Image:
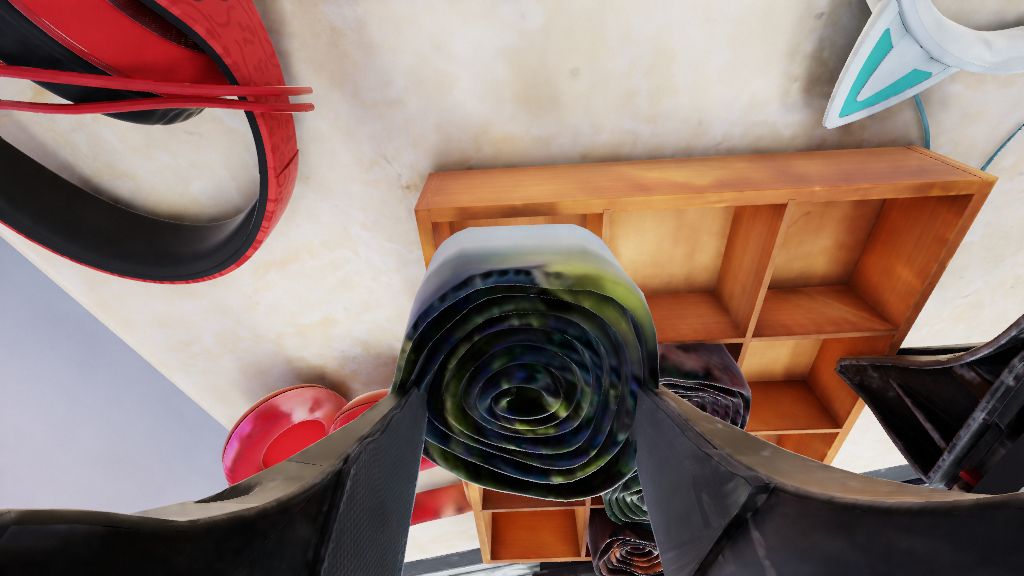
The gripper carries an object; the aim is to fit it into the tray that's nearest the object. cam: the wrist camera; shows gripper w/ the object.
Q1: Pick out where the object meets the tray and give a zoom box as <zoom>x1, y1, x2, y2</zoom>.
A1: <zoom>230, 86, 720, 576</zoom>
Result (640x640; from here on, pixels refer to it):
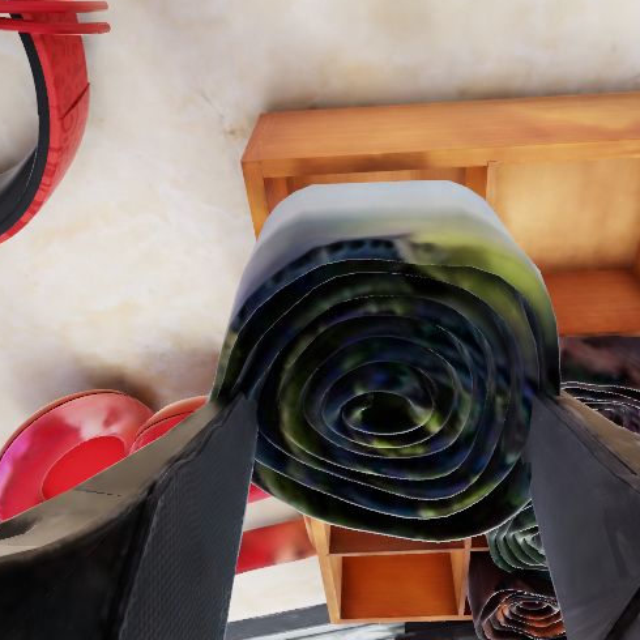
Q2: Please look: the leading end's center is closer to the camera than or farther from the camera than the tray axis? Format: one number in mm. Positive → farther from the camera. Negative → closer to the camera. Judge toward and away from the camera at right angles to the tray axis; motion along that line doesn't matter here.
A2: -13.3
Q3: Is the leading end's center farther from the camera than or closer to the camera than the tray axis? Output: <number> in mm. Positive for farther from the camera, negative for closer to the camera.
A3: -13.3
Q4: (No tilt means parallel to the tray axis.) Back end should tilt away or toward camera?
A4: away
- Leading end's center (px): x=382, y=296
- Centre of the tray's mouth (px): x=380, y=265
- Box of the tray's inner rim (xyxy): [262, 165, 488, 346]
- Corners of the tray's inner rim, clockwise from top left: x=262, y=177, x=488, y=165, x=477, y=337, x=292, y=346
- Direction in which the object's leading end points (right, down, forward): [0.02, -0.39, 0.92]
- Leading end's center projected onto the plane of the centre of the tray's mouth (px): x=380, y=236
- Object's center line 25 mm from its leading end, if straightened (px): x=384, y=348
